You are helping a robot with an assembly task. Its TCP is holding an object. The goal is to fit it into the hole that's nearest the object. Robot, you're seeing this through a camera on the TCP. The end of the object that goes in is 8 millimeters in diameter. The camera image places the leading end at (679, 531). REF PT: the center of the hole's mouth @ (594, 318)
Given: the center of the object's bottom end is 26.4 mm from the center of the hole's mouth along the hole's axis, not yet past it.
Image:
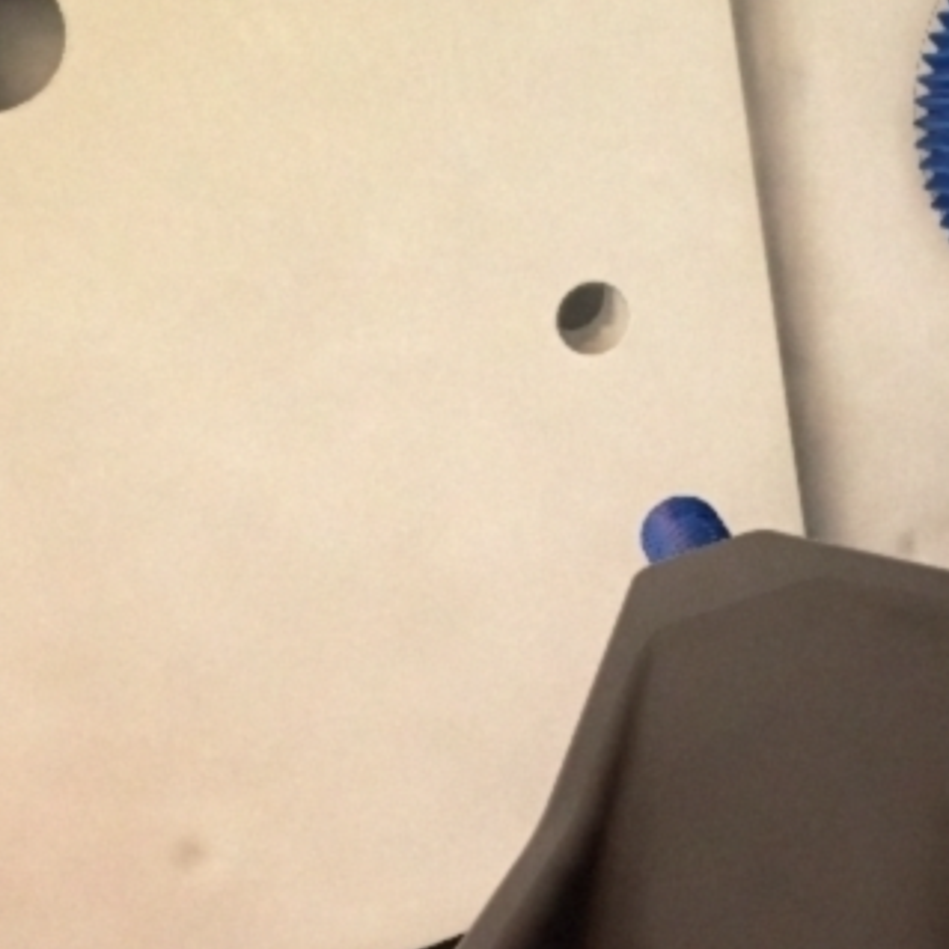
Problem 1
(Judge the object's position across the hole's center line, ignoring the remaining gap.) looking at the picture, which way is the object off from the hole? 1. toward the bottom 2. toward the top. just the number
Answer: 1
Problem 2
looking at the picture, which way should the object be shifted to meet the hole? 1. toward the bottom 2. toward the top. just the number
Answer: 2
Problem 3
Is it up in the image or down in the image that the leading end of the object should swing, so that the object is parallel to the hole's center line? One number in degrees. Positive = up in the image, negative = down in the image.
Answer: -1
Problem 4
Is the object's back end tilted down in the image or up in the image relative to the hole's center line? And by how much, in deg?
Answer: 1° down
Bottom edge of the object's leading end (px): (679, 569)
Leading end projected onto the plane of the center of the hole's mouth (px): (614, 441)
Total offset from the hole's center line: 16.1 mm
